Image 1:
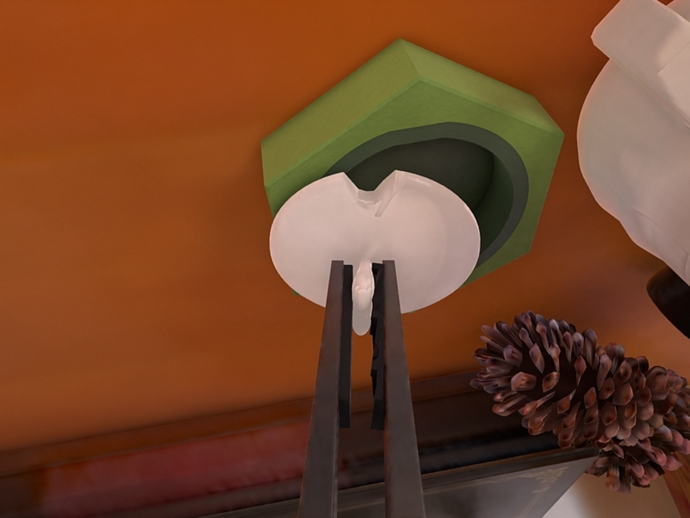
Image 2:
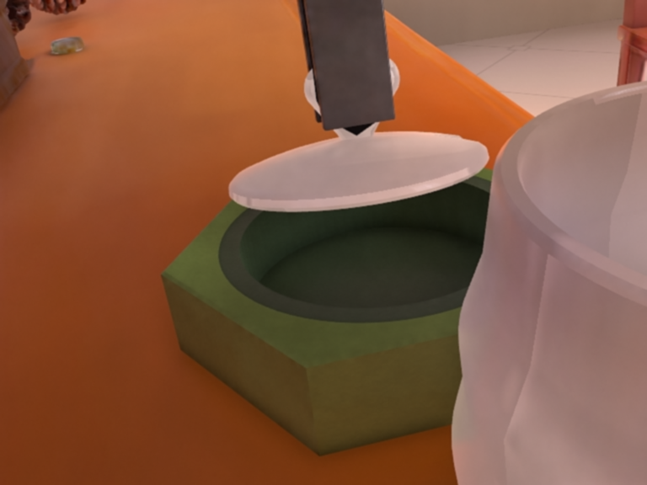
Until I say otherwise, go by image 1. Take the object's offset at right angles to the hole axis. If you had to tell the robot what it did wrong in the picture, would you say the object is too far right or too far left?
I'd say it's too far left.
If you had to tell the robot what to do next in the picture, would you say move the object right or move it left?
I'd say move it right.
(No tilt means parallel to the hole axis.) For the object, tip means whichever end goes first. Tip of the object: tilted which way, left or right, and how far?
11° to the right
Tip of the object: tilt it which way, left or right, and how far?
11° to the left
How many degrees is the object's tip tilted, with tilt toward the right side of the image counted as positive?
11°
